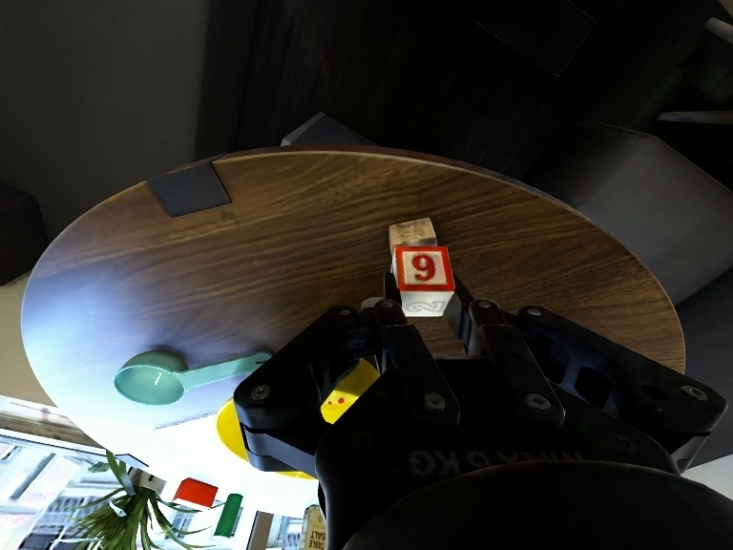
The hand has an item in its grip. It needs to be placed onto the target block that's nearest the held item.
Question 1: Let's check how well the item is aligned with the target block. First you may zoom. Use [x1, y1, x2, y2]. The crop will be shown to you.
[350, 210, 470, 330]
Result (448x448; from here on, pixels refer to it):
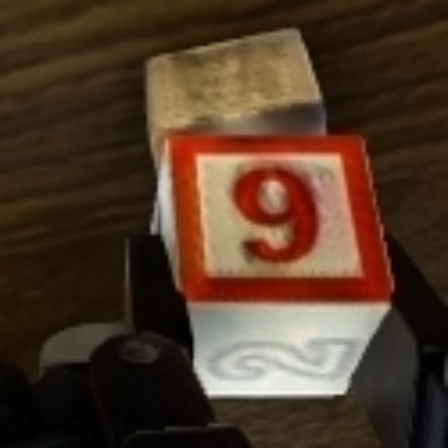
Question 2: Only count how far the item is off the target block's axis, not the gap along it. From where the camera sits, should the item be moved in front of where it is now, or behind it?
behind
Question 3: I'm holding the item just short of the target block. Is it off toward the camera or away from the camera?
It's off toward the camera.
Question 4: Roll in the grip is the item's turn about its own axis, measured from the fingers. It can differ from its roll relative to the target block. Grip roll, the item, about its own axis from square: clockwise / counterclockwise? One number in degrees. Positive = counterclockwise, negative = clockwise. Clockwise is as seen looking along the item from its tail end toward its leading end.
-1
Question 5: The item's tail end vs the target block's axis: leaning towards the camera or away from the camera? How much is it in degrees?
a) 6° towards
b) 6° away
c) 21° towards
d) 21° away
d
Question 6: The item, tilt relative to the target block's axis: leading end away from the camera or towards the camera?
Towards
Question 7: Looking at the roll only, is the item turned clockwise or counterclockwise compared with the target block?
Clockwise
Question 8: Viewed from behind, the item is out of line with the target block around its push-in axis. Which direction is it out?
Clockwise
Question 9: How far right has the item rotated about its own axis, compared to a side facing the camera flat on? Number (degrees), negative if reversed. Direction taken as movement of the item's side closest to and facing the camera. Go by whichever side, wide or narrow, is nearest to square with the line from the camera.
13
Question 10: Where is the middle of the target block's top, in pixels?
[246, 188]
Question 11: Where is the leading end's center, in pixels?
[248, 190]
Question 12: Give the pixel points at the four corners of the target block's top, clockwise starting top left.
[144, 133], [323, 97], [343, 240], [178, 269]
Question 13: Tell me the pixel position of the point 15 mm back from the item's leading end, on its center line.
[257, 270]
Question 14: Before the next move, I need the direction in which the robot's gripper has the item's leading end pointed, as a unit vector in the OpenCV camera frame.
[0.00, -0.84, 0.54]
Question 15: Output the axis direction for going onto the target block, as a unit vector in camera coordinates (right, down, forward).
[0.04, -0.59, 0.81]
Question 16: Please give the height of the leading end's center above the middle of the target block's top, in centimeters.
0.70
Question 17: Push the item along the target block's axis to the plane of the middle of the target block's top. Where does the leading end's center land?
[244, 167]
